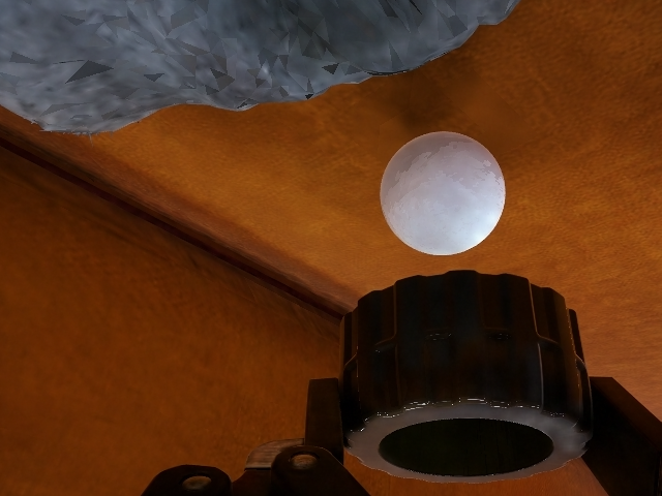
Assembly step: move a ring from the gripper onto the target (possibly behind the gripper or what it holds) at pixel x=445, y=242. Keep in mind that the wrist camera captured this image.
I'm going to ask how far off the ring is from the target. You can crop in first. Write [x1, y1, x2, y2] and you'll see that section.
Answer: [280, 150, 610, 480]
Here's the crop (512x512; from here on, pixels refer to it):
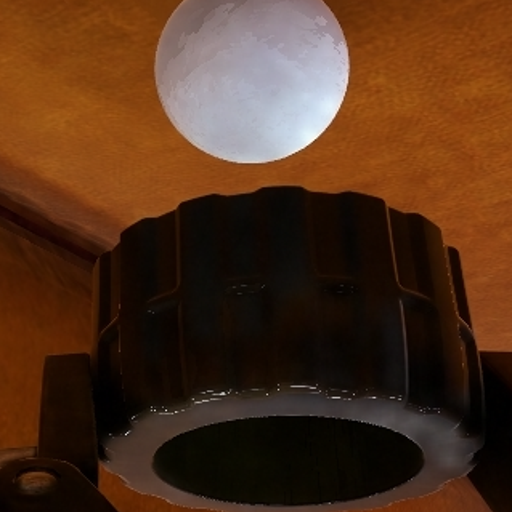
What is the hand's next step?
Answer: Shift the ring 3 mm toward the camera. Then guide it straight on.
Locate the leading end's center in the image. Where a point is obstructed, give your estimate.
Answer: (271, 282)
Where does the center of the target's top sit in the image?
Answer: (256, 143)
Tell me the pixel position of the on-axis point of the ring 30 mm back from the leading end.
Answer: (284, 454)
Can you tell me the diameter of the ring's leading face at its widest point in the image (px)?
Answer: 368 px
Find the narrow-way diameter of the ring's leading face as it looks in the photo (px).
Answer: 176 px
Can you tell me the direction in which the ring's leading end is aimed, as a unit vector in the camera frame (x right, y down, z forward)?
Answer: [0.05, -0.81, 0.59]
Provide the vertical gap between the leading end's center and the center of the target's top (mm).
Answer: 28 mm
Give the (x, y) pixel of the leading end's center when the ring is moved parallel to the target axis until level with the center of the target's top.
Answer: (259, 151)
